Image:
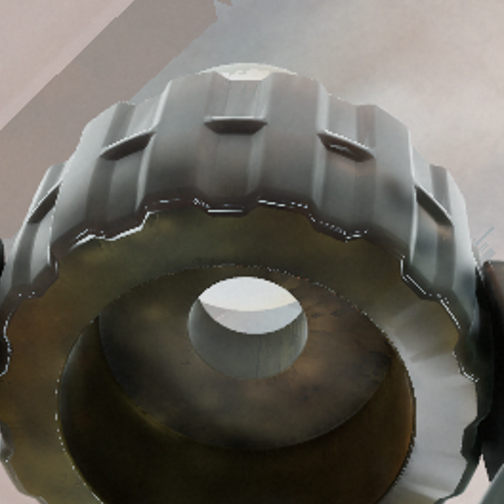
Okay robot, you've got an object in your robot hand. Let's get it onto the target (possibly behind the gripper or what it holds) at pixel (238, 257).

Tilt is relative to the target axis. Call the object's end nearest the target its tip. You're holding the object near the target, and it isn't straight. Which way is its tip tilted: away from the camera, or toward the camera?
away
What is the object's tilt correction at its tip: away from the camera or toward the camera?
The tip needs 6° toward the camera.
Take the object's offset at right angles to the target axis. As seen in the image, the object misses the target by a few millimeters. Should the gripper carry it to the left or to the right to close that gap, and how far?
To the left, 2.6 mm
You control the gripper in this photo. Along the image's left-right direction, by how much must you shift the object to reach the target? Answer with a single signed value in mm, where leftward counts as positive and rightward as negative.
+2.6 mm
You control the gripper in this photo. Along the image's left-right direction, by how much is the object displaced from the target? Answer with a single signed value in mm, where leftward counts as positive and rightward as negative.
-2.6 mm
